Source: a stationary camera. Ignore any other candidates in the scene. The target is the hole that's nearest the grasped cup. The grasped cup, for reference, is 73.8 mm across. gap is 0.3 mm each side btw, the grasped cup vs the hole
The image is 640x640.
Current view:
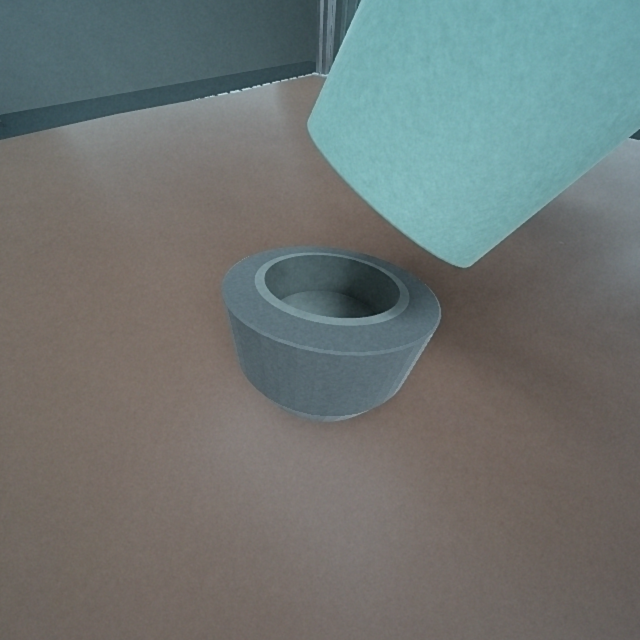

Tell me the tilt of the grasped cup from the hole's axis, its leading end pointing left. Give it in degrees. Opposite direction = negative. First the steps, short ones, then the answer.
Leading end at (397, 191)
30 mm back along its center line: (485, 78)
If it were straight, that would be at (434, 62)
The difference has a component of 52.0 px right
At about 3.95 px/mm, that's 52.0 / 3.95 = 13.2 mm
Its tail end leans asin(13.2 / 30) = 26° that way, so its leading end points left
Final answer: 26
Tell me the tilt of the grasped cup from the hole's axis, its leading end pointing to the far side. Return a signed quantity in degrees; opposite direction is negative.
11
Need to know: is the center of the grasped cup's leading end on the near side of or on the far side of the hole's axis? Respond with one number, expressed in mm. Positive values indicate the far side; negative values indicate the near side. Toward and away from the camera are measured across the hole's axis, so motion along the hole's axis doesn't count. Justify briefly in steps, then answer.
Leading end at (397, 191), hole at (332, 278)
Gap along the axis ≈ 44.0 mm
Pushed straight in, it lands at (367, 295)
Its miss has a component of 10.2 px to the near side
Scale that way ≈ 0.84 px/mm
Offset = 10.2 / 0.84 = 12.1 mm
Final answer: -12.1
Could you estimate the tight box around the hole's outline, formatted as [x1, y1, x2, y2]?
[264, 254, 400, 318]
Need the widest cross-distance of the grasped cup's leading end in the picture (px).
216 px
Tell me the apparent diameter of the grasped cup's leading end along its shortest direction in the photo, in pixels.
42 px
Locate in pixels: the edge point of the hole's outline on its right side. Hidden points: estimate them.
(399, 290)
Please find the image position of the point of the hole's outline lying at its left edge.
(270, 266)
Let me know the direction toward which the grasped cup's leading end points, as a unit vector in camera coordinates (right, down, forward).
[-0.48, 0.51, 0.71]
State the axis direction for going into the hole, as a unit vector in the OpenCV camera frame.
[-0.10, 0.79, 0.61]
